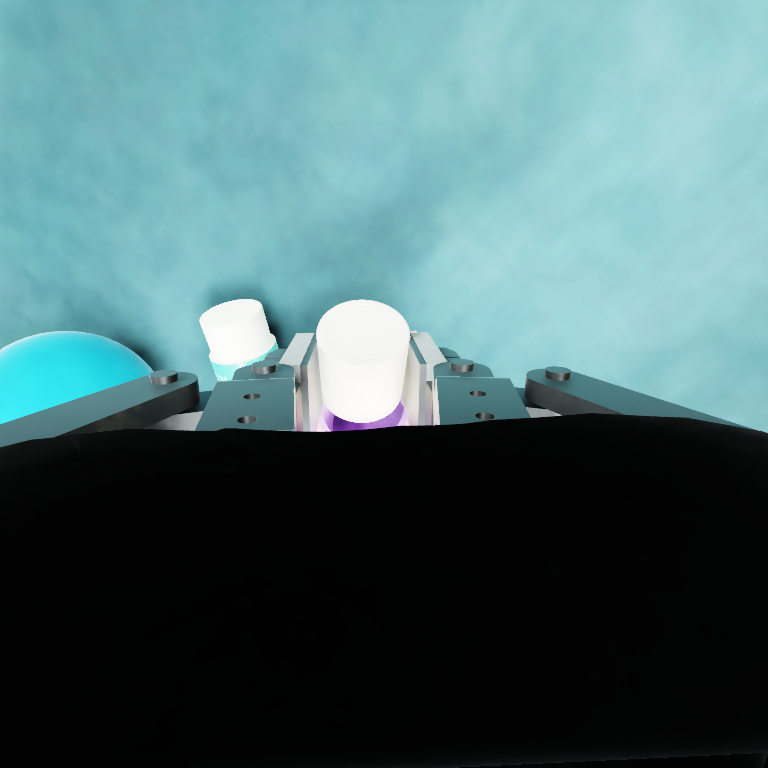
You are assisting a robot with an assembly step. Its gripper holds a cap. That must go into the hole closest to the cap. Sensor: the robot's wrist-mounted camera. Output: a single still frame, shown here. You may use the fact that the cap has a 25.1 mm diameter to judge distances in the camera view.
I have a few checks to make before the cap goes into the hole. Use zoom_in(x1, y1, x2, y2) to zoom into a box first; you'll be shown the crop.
zoom_in(280, 320, 440, 480)
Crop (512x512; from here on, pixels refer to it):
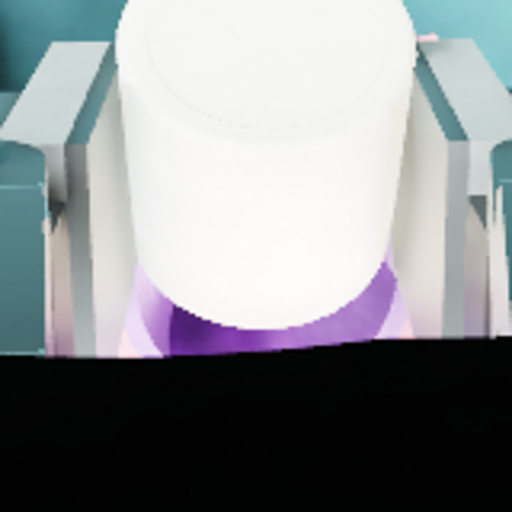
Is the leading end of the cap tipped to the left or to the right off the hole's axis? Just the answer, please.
left
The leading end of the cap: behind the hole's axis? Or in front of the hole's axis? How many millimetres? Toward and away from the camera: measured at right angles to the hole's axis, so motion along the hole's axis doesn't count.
behind, 4 mm
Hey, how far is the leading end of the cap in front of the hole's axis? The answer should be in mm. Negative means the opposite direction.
-4
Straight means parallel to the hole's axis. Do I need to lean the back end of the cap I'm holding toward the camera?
Yes.
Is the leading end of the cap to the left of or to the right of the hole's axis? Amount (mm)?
right, 1 mm
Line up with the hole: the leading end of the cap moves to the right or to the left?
left
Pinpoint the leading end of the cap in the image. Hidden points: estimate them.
[260, 220]
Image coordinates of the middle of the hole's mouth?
[265, 272]
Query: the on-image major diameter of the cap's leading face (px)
261 px
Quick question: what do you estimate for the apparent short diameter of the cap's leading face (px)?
209 px
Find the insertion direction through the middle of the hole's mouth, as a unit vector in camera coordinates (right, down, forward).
[0.11, 0.42, 0.90]
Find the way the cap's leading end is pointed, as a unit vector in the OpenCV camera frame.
[-0.06, 0.60, 0.80]
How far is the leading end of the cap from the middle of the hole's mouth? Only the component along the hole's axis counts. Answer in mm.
4 mm
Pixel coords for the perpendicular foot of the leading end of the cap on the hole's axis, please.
[259, 256]
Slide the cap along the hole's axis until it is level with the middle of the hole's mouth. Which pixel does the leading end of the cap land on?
[266, 237]
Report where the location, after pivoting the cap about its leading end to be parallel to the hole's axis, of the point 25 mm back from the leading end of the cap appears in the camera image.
[214, 94]
